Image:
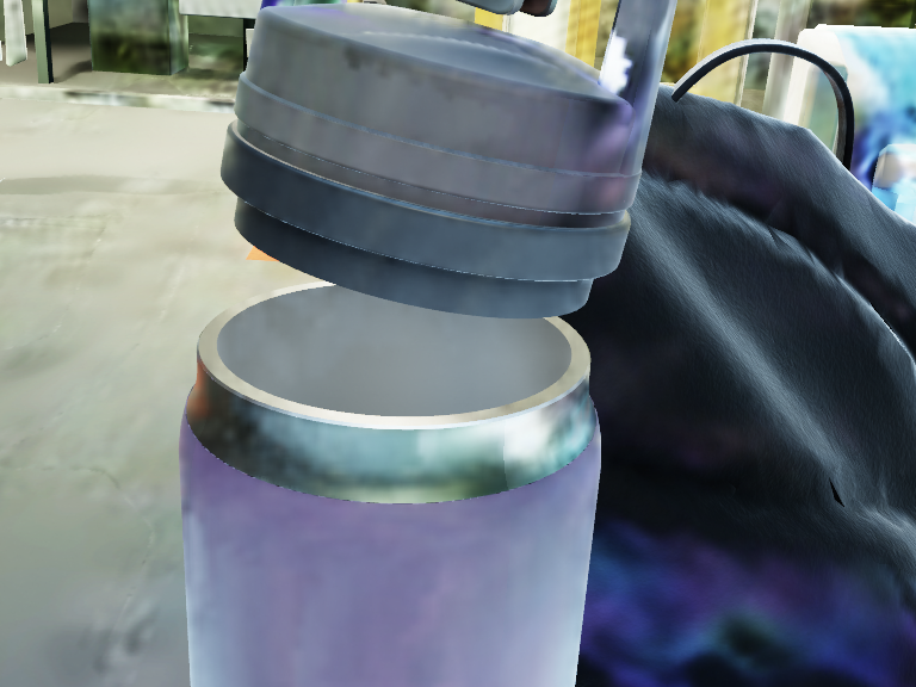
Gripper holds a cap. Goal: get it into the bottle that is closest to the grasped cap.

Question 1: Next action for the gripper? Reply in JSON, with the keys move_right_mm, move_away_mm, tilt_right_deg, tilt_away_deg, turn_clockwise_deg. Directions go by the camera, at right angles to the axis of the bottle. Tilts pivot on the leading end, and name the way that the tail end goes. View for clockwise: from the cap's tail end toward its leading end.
{"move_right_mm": -2.9, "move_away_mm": -1.0, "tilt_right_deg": -10, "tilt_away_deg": -2, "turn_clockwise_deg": 0}
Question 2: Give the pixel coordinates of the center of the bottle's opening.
(396, 339)
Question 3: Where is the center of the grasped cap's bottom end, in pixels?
(414, 251)
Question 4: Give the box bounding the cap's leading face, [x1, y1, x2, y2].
[234, 197, 586, 318]
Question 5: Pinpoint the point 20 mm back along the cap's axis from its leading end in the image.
(437, 150)
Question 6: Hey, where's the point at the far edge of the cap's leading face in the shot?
(413, 211)
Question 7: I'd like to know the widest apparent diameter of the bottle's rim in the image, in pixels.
356
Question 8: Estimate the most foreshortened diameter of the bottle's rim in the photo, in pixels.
134
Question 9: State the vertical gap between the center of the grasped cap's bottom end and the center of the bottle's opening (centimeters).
1.8
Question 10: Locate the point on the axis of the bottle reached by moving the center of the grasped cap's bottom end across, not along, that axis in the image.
(399, 252)
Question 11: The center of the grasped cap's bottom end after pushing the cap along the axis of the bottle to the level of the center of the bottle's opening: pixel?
(411, 338)
